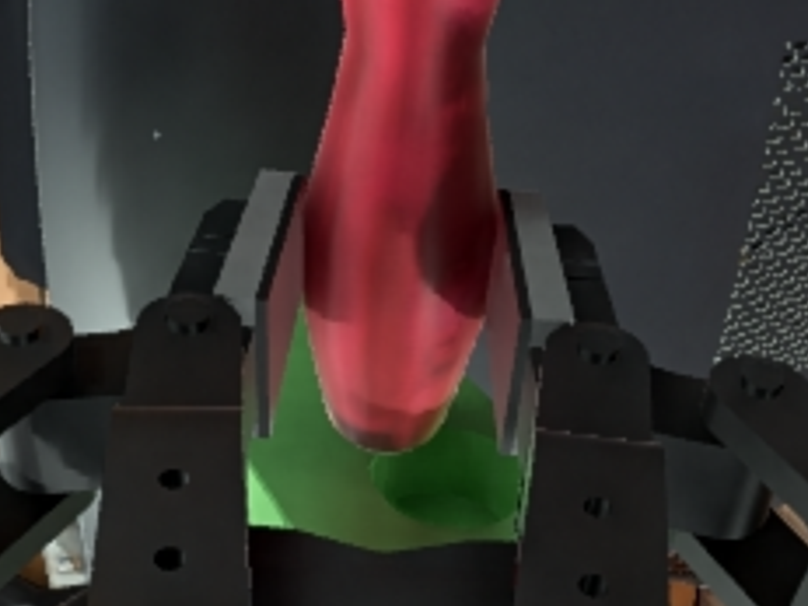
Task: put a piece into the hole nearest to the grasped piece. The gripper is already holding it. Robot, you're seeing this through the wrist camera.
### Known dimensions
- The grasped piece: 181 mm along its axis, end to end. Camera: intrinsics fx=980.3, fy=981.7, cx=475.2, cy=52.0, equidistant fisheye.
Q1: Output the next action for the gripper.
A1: Swing the piece's back end 14° to the far side, pivoting on its leading end. Move the piece 12.8 mm right and 6.9 mm to the near side. Then push it straight in.
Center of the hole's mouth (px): [450, 475]
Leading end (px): [385, 422]
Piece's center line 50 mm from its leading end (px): [401, 206]
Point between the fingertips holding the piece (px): [396, 257]
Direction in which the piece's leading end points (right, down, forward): [-0.11, 0.87, 0.48]
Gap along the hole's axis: 4.8 mm
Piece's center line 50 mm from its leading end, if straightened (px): [412, 168]
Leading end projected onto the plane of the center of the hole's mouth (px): [382, 442]
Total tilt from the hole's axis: 14°
